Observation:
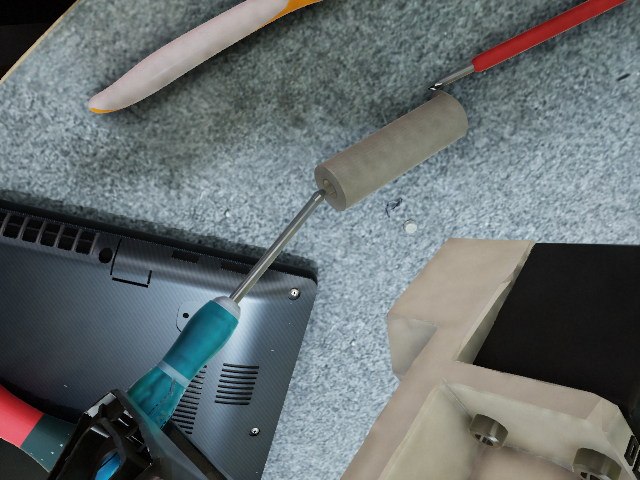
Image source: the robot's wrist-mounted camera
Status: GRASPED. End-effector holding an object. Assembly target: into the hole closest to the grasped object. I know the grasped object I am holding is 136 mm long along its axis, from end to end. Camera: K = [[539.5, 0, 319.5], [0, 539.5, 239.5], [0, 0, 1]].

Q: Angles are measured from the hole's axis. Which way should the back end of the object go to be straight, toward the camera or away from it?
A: Away from the camera, by 2°.
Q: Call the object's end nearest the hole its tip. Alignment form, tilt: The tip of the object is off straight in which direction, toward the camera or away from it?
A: The tip is off straight by 2° away from the camera.
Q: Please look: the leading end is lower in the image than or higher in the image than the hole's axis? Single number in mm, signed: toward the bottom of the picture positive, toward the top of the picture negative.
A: -1
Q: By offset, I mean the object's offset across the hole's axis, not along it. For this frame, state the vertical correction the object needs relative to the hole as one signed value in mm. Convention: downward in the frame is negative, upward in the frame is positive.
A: -1 mm
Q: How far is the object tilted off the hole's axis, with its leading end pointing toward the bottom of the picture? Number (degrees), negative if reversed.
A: -19
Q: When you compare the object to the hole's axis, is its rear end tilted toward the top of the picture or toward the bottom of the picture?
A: down
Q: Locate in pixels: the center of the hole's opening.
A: (329, 188)
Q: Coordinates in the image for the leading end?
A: (323, 190)
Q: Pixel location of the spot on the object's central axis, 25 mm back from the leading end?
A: (282, 243)
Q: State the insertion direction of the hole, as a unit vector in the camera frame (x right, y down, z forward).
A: [0.79, -0.51, 0.35]
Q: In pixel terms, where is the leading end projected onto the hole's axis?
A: (324, 192)
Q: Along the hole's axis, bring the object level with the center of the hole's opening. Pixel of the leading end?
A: (329, 187)
